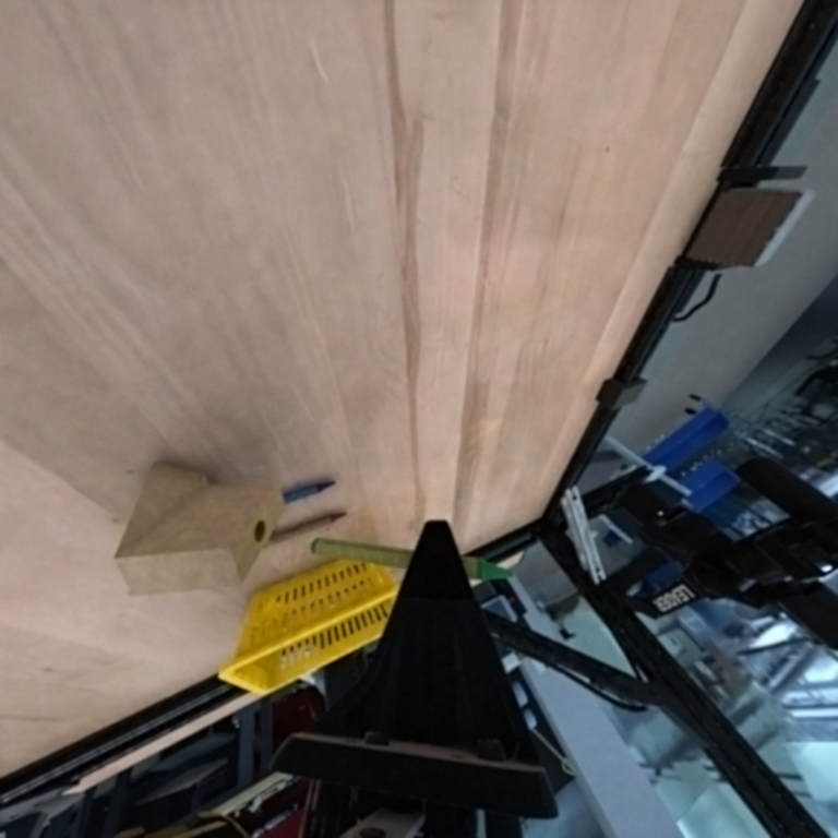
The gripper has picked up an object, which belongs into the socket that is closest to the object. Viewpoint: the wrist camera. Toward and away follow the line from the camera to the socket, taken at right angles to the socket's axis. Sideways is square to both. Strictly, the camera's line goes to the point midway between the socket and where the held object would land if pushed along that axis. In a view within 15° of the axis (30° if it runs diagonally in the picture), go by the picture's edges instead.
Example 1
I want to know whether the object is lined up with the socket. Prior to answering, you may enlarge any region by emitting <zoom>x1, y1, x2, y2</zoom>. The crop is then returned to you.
<zoom>200, 430, 420, 650</zoom>
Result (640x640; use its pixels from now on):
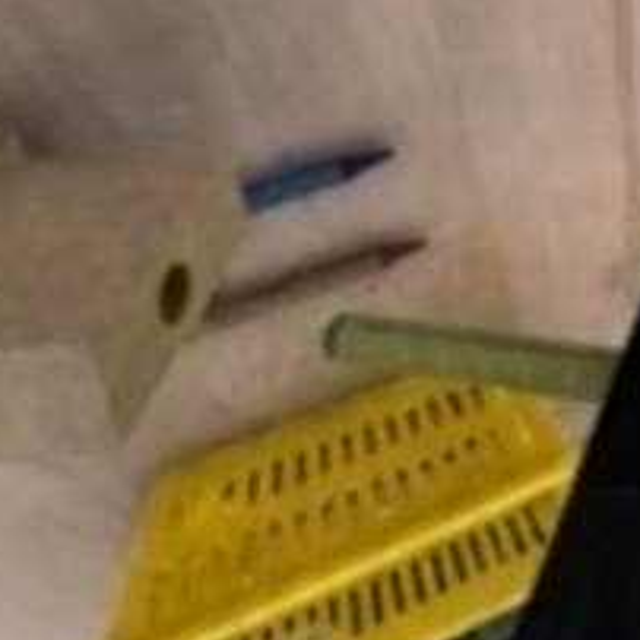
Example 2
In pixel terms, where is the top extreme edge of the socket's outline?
x=179, y=260
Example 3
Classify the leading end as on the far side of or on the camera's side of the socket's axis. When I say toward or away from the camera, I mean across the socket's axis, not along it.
Camera's side
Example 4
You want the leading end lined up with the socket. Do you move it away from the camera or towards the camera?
Away
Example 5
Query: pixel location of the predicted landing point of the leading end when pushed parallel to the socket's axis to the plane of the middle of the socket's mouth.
x=156, y=354
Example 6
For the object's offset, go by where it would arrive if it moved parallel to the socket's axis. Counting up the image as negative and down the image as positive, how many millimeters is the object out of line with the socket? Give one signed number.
+9.3 mm
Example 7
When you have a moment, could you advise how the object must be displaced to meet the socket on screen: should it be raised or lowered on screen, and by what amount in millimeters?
Raised, 9.3 mm
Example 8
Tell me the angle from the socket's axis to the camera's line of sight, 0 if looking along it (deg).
64°
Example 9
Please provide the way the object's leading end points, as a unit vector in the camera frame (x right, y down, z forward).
[-0.96, 0.02, 0.29]
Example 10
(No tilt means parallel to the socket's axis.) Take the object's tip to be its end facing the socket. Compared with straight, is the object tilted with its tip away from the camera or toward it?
It's tilted with its tip away from the camera.
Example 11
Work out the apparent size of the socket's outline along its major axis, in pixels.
67 px
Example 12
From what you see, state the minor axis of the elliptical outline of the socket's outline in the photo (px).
31 px
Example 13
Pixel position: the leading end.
x=335, y=337
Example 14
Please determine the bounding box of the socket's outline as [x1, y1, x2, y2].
[159, 260, 191, 327]
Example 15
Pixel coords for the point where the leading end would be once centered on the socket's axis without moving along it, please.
x=345, y=278
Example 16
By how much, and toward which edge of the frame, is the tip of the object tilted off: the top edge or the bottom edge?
10° toward the top edge
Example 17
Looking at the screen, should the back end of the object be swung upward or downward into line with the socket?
upward
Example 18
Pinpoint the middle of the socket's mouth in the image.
x=175, y=293
